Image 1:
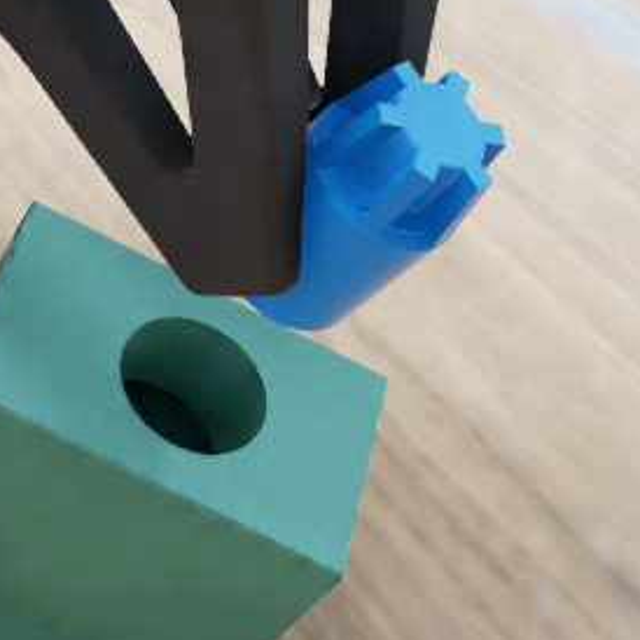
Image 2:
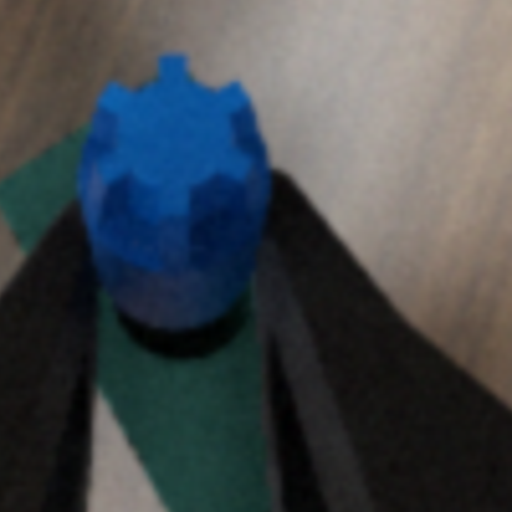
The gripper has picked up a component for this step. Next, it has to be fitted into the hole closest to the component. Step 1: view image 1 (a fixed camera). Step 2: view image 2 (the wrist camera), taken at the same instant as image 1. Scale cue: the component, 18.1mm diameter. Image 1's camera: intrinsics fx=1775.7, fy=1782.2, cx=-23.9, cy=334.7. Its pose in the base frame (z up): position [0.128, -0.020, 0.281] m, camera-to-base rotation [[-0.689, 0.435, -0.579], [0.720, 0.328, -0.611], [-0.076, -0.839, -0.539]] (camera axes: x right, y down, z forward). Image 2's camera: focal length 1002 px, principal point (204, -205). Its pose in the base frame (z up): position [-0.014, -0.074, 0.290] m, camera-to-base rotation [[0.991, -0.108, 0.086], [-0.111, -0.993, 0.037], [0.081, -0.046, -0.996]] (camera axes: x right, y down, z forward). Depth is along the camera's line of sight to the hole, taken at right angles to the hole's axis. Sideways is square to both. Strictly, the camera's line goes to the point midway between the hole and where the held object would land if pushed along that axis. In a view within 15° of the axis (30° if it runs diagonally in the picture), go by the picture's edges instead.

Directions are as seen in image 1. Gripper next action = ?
Swing the component's rear end 7° to the left and 3° further from the camera, pivoting on its leading end. Move the component 1 mm nearer to the camera. Then guide it straight in.
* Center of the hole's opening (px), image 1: (194, 384)
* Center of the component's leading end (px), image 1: (288, 260)
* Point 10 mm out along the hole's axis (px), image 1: (229, 339)
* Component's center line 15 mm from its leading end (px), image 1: (364, 193)
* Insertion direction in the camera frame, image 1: [-0.32, 0.54, 0.78]
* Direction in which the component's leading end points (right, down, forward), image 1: [-0.38, 0.43, 0.82]
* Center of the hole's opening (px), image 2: (183, 275)
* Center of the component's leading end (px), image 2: (175, 241)
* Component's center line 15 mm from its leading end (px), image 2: (175, 189)
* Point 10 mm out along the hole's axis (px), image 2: (182, 261)
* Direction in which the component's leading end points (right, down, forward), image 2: [-0.02, 0.67, 0.74]
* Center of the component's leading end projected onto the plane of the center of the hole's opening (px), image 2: (178, 279)
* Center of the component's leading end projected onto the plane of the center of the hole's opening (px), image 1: (195, 379)
